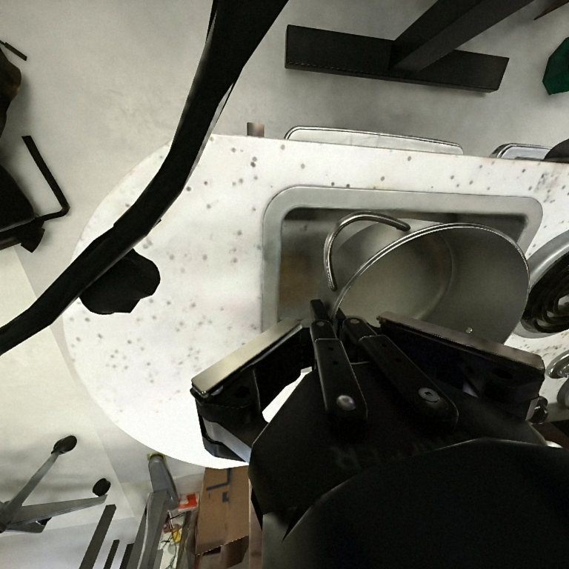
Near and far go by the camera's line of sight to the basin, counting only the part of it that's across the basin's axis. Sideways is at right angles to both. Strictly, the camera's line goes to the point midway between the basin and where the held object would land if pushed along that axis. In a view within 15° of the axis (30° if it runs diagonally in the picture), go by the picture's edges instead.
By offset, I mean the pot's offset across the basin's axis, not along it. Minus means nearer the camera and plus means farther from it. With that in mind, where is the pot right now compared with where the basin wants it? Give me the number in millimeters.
-28.7 mm

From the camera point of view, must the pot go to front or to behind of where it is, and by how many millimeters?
To behind, 28.7 mm

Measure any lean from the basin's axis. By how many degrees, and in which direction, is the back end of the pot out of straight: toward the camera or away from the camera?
3°, toward the camera

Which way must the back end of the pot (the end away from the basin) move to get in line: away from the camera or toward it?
Away from the camera
